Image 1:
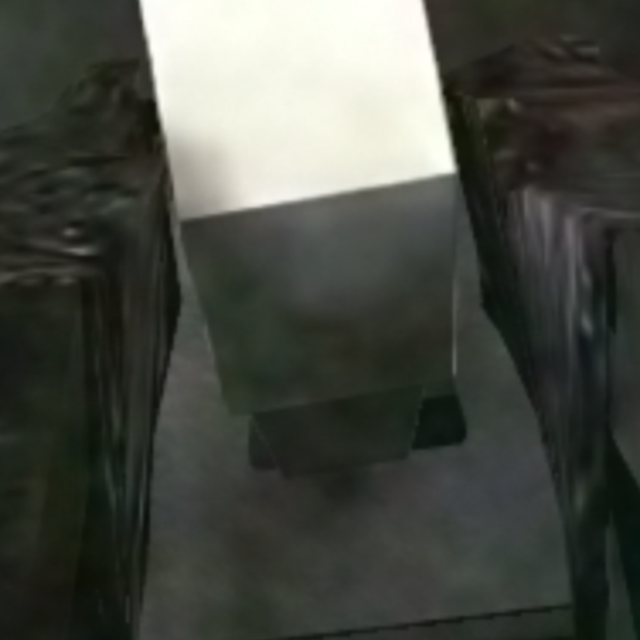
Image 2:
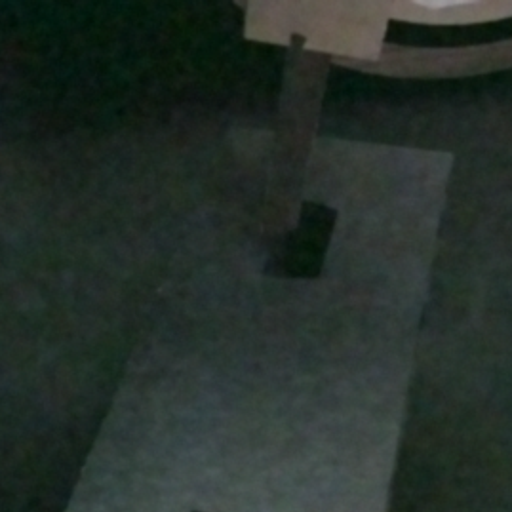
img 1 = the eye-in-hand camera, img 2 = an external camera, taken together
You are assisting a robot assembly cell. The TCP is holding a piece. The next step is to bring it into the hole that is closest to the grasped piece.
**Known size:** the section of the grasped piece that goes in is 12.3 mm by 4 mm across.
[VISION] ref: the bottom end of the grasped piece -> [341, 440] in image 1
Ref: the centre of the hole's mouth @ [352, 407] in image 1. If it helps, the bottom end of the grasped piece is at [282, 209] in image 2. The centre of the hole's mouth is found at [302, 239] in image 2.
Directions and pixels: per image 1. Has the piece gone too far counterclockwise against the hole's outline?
Yes

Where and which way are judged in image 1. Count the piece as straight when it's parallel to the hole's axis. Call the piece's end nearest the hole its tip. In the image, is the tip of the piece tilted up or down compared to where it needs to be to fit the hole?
down

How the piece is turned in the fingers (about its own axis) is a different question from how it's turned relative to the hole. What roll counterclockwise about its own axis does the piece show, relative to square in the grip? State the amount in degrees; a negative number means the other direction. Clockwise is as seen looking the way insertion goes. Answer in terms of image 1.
6

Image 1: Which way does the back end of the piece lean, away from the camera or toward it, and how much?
Toward the camera, 10 degrees.

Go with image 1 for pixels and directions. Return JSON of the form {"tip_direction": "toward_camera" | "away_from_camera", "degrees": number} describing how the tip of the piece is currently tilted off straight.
{"tip_direction": "away_from_camera", "degrees": 10}

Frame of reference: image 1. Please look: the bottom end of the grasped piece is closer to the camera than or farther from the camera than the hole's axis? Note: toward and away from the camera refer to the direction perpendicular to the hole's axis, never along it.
closer

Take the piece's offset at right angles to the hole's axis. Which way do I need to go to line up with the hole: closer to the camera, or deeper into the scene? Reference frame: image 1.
Deeper into the scene.

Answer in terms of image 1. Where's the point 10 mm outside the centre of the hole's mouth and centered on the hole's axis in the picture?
[309, 394]

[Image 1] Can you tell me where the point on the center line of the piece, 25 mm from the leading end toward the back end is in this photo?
[327, 332]

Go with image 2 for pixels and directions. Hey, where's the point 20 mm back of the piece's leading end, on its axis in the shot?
[302, 91]

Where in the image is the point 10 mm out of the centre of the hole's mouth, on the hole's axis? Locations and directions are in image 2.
[305, 170]

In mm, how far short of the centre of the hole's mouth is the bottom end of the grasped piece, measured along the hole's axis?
4.1 mm

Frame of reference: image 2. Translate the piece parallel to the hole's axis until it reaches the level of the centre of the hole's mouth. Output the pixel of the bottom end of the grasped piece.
[281, 236]

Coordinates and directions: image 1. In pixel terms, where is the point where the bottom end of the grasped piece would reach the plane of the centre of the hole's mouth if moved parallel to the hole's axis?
[358, 445]

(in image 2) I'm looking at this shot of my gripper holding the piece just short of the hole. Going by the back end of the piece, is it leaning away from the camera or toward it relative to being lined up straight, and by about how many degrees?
Toward the camera, 16°

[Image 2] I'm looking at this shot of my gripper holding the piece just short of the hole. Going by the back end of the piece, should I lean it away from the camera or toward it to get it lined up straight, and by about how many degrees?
Away from the camera, 16°
